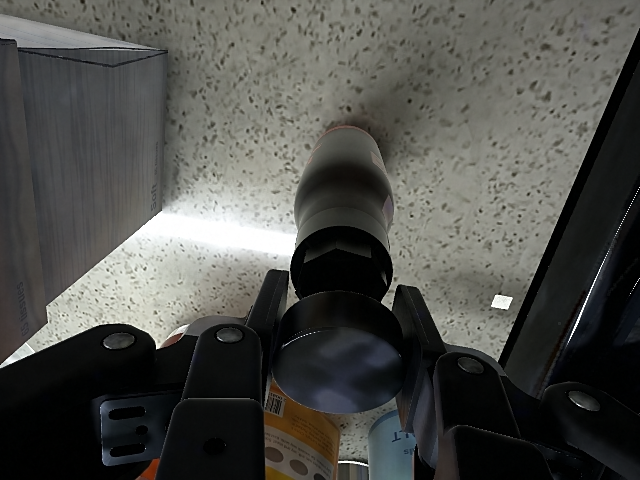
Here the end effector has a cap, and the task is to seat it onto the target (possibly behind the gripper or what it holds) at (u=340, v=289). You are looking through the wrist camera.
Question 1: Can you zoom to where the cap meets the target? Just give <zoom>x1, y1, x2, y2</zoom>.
<zoom>270, 210, 500, 440</zoom>
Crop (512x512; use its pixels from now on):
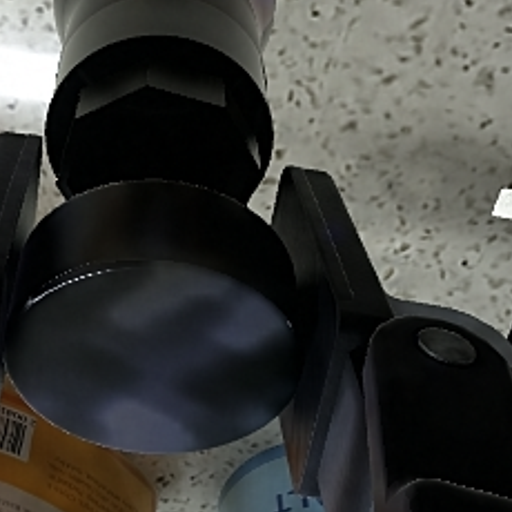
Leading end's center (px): (155, 280)
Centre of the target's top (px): (156, 177)
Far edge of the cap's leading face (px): (151, 369)
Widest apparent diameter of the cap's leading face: 275 px
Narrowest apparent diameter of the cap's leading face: 193 px
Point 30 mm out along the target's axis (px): (150, 334)
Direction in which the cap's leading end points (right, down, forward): [0.07, -0.55, 0.83]
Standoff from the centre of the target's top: 15.9 mm
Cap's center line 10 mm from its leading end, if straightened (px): (152, 339)
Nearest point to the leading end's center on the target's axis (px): (153, 250)
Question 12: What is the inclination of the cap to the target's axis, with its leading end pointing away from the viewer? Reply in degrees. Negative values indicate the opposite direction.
-9
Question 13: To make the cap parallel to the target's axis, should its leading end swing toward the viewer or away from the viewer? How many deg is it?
9° away
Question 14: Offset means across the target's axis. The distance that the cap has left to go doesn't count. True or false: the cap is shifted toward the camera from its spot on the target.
False
